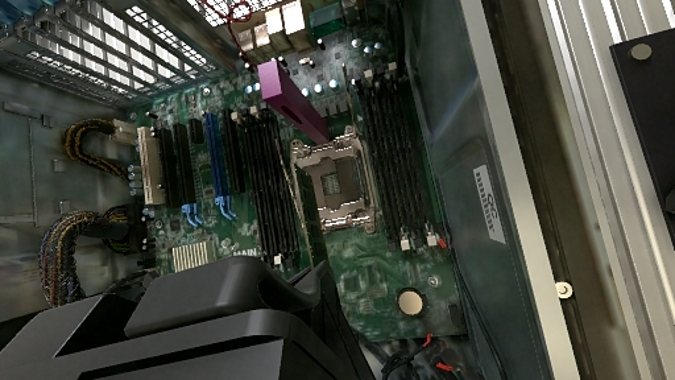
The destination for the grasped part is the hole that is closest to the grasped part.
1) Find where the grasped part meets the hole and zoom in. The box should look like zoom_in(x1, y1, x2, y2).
zoom_in(180, 50, 390, 260)
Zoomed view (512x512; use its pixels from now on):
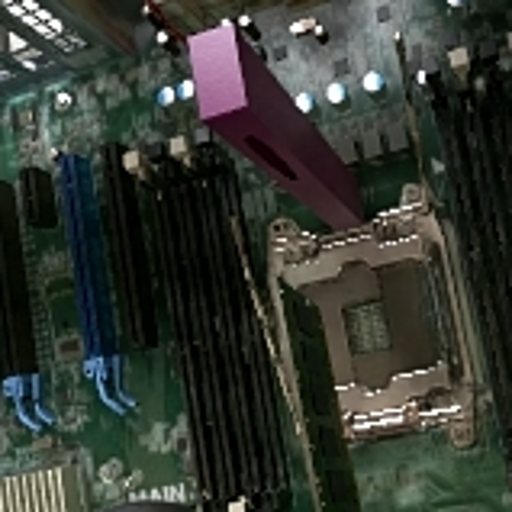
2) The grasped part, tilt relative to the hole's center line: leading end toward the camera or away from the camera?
Away
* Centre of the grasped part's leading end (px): [297, 293]
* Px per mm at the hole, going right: 3.8
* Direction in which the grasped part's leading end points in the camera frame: [-0.22, -0.94, 0.27]
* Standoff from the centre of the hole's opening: 36 mm
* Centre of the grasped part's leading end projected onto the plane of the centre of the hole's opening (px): [275, 169]
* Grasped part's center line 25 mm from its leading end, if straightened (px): [313, 383]
